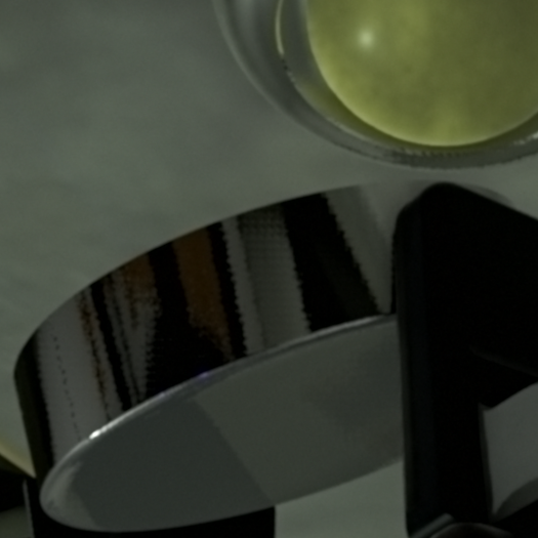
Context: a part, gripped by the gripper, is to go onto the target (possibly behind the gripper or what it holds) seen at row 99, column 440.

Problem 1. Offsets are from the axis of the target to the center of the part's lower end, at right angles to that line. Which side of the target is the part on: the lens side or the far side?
the lens side
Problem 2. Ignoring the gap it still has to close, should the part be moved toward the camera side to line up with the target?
No
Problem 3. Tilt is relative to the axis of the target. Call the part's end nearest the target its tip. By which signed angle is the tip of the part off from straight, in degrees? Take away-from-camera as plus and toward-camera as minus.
-13.9°
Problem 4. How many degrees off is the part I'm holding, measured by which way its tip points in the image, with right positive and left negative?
-23.6°
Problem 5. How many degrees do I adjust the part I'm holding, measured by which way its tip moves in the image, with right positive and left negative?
23.6°
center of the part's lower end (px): (279, 319)
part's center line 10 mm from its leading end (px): (304, 395)
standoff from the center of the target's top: 42 mm
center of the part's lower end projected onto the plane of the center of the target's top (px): (314, 80)
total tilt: 27.2 deg
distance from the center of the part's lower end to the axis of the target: 18 mm
